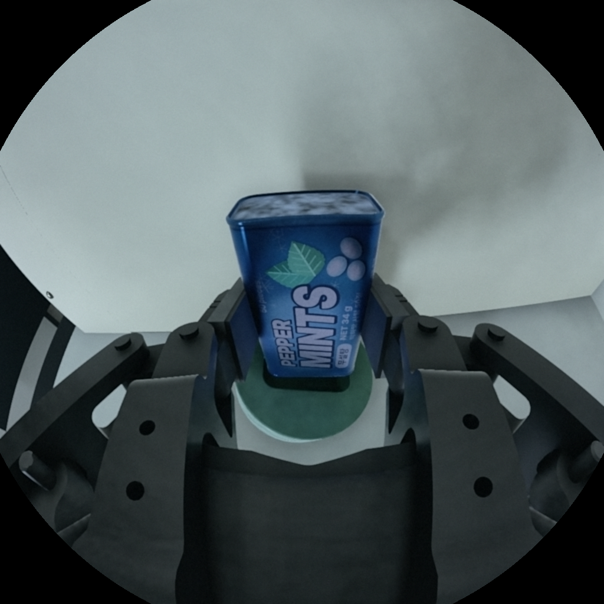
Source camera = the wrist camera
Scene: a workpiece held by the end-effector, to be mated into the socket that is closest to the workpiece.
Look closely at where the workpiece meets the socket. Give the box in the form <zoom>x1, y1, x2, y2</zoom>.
<zoom>210, 150, 560, 500</zoom>
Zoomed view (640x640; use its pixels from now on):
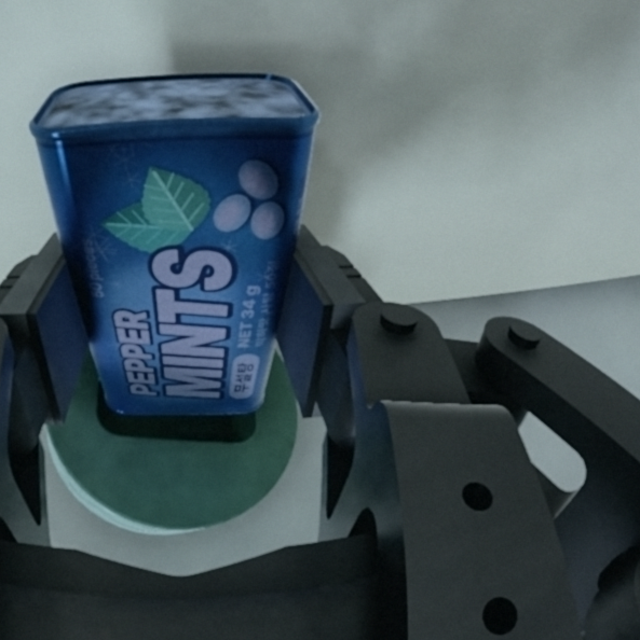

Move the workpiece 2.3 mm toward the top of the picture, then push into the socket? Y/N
No. That move goes the wrong way. Swing the workpiece's tail end 14.2° to the right and 8.7° toward the bottom of the picture, pivoting on its leading end. Move the workpiece 2.3 mm toward the bottom of the picture. Then guide it straight in.

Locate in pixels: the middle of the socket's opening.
(179,395)

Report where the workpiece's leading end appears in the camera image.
(183,379)

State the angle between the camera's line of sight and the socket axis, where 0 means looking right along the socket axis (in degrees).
25.5°

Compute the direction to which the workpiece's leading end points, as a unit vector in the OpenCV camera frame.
[0.03, 0.72, 0.69]

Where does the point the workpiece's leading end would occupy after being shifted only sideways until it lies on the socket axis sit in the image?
(185,387)

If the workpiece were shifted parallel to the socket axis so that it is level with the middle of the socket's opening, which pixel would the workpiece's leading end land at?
(177,388)
